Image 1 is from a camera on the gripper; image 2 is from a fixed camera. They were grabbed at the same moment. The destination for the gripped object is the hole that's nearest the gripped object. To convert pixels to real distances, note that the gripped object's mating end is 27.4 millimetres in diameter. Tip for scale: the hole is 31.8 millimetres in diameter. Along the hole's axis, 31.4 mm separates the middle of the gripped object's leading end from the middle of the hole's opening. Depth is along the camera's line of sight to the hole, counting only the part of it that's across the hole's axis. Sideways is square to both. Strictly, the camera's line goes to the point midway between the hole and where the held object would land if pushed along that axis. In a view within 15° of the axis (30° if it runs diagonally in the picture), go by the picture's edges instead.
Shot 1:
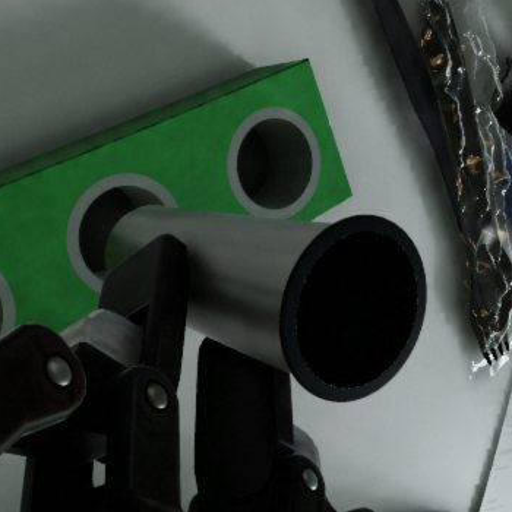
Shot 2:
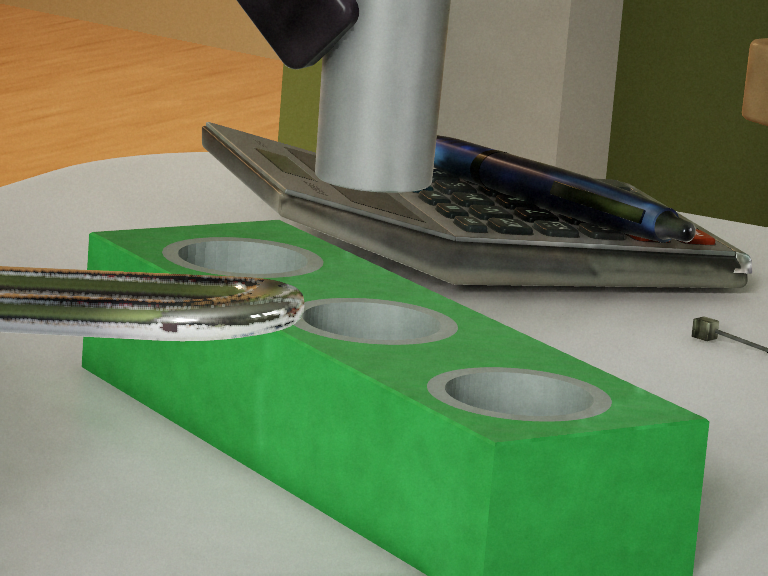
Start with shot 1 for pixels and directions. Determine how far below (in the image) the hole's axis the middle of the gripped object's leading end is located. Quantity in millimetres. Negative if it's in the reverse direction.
+3.0
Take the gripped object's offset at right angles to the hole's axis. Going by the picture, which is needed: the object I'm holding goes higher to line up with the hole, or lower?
higher
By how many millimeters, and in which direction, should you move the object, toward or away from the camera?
6.1 mm away from the camera
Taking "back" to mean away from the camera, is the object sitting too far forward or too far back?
too far forward
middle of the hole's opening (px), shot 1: (127, 236)
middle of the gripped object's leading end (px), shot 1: (150, 254)
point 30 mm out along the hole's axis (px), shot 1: (171, 248)
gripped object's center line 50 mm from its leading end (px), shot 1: (256, 284)
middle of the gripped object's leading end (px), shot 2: (373, 179)
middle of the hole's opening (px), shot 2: (371, 320)
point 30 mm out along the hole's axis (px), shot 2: (382, 192)
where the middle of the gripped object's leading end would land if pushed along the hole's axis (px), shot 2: (362, 312)
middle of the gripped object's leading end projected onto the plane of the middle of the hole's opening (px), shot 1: (107, 240)
